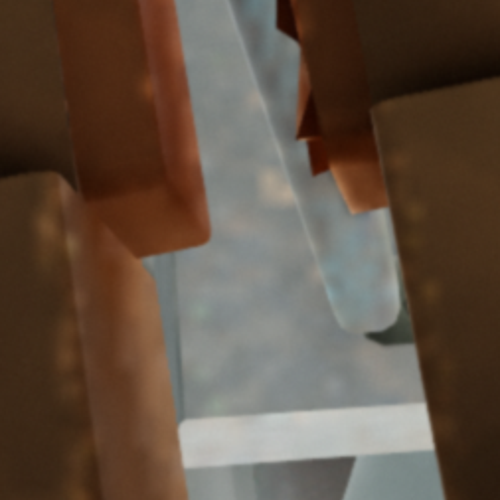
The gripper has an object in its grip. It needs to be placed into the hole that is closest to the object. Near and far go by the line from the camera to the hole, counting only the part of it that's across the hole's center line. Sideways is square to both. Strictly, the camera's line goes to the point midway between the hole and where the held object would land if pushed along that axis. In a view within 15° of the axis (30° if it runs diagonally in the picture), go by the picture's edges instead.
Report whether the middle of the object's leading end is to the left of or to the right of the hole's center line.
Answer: Left

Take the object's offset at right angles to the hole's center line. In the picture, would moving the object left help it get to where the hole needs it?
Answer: No

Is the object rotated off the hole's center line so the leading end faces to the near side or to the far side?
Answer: Far side

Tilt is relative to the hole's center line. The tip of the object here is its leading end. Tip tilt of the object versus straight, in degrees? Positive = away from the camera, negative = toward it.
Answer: +10°

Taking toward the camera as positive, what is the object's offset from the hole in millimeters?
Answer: 8.7 mm

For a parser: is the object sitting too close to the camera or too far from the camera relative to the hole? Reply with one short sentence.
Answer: It is too close to the camera.
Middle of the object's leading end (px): [366, 297]
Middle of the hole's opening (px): [397, 299]
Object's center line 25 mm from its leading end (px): [352, 251]
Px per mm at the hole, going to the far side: 7.9
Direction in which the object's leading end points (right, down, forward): [0.03, 0.37, 0.93]
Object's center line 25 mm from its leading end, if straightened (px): [401, 231]
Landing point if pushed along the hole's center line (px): [340, 347]
